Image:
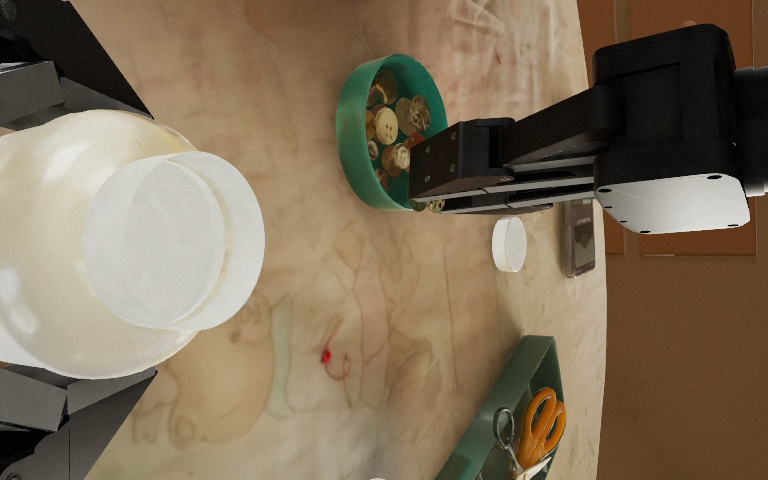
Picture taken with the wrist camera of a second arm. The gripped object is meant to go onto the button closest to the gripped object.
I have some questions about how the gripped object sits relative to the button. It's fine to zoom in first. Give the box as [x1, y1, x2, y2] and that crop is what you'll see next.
[290, 110, 430, 250]
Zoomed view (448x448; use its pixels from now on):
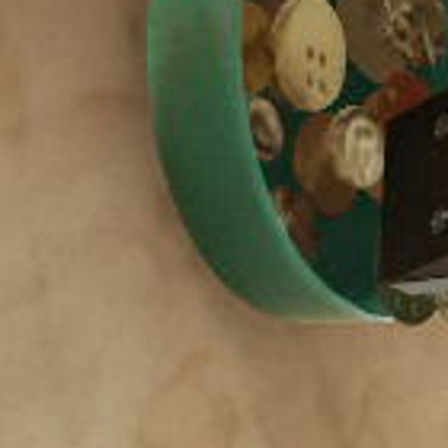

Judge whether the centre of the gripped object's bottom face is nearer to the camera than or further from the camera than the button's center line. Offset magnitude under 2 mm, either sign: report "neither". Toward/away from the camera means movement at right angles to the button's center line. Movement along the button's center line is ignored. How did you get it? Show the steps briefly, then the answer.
Leading end at [410, 262], button at [289, 238]
Gap along the axis ≈ 30.0 mm
Pushed straight on, it lands at [259, 271]
Its miss has a component of 32.2 px nearer to the camera
Scale that way ≈ 3.46 px/mm
Offset = 32.2 / 3.46 = 9.3 mm
Answer: Nearer

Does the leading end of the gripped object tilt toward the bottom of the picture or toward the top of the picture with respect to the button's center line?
Up

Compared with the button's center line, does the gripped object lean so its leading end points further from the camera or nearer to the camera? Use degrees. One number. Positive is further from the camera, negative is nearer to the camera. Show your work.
If it were straight, the gripped object would be seen about 58° from end-on
It's seen about 57° from end-on
Its back end leans 58 - 57 = 1° nearer to the camera, so its leading end points further from the camera
Answer: 1

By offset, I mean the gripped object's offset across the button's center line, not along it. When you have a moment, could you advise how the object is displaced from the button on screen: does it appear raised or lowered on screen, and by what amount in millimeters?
Lowered, 5.2 mm

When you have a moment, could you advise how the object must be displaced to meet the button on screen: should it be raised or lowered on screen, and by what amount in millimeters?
Raised, 5.2 mm
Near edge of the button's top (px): [258, 240]
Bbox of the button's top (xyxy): [257, 187, 318, 290]
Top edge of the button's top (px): [285, 186]
